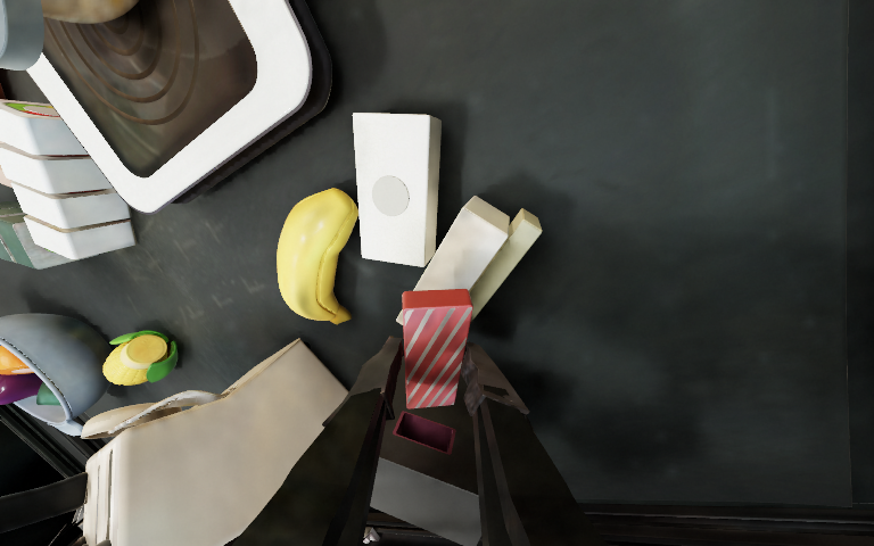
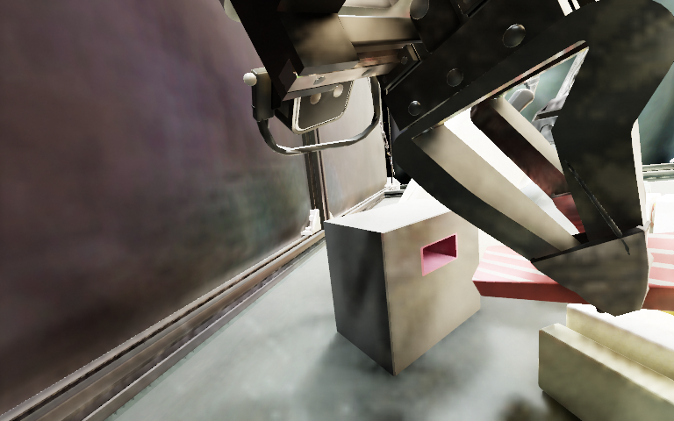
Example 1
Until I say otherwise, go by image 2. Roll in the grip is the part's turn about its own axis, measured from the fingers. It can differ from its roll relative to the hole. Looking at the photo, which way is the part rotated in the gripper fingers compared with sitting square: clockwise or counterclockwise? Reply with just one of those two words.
counterclockwise

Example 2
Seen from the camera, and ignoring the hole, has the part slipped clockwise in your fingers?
No

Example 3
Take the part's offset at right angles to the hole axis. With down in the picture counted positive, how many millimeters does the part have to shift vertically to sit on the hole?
-3.1 mm

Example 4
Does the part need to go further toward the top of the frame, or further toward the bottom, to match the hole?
Further toward the top

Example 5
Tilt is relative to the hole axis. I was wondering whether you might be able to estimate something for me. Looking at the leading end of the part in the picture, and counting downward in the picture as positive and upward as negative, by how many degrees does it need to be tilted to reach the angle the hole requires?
-14°

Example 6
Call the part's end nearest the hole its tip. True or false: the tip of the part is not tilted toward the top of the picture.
True

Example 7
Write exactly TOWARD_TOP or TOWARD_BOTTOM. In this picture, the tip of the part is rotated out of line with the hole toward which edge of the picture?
TOWARD_BOTTOM

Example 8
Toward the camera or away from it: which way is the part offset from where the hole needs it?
Away

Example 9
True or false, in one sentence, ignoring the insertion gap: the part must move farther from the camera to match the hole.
False, it must not move farther from the camera.

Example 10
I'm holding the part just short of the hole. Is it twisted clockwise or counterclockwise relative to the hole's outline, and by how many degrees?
Counterclockwise, 23 degrees.

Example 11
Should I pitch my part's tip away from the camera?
No.
